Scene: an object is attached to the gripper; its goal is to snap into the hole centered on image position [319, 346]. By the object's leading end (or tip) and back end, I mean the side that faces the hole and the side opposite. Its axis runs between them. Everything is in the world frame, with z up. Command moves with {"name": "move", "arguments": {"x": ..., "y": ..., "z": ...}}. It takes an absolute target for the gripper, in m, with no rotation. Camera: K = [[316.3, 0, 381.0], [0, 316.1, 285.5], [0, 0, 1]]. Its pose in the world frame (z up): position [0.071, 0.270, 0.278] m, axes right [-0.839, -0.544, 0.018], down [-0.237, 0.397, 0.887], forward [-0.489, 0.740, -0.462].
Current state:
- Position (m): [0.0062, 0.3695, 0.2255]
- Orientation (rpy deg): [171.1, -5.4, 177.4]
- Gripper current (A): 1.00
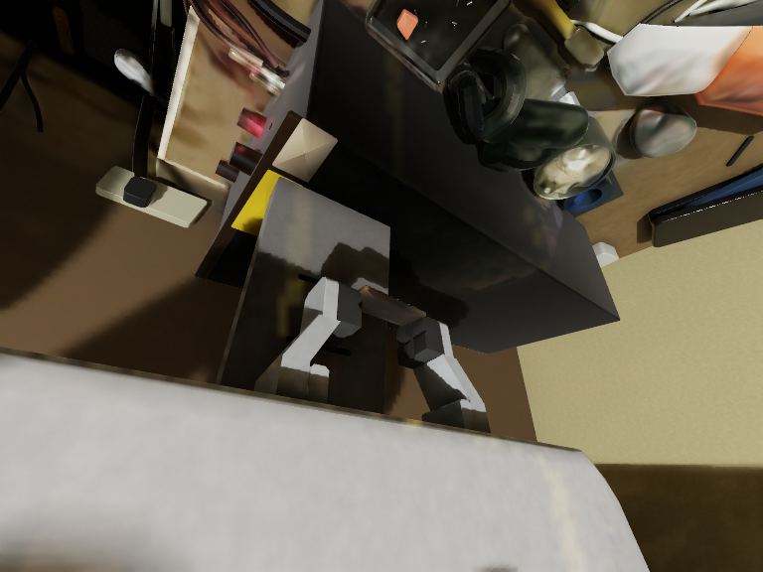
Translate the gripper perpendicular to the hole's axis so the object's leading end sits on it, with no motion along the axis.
{"name": "move", "arguments": {"x": 0.0166, "y": 0.3695, "z": 0.2326}}
